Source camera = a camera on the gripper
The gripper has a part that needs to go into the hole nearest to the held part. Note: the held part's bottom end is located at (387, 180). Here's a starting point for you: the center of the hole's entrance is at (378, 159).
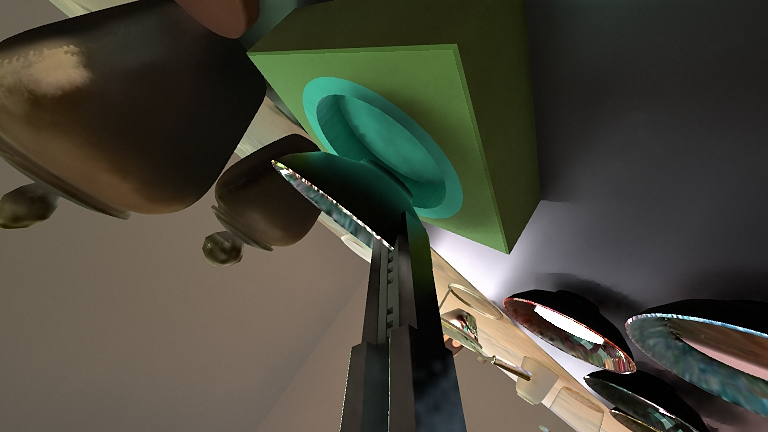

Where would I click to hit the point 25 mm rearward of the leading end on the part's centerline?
(353, 223)

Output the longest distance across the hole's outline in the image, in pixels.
160 px

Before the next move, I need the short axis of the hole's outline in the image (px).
66 px

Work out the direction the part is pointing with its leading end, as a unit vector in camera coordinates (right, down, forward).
[0.61, -0.78, 0.16]

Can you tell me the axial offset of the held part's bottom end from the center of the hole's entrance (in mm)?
7.1 mm

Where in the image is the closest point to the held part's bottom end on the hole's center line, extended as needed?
(369, 170)

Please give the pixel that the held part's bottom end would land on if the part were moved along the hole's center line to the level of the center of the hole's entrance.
(396, 169)

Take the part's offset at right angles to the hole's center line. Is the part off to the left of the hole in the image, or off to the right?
It's off to the right.

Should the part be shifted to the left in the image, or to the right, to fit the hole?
It should be shifted to the left.

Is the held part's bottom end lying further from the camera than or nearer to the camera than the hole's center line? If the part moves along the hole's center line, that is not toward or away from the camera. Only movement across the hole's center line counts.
Nearer

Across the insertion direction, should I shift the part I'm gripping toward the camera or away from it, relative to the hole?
I should shift it away from the camera.

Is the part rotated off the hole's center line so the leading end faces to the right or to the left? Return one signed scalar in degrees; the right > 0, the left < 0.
1

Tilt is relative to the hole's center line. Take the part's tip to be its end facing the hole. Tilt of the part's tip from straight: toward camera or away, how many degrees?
Toward, 7°

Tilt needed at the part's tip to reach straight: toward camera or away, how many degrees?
Away, 7°
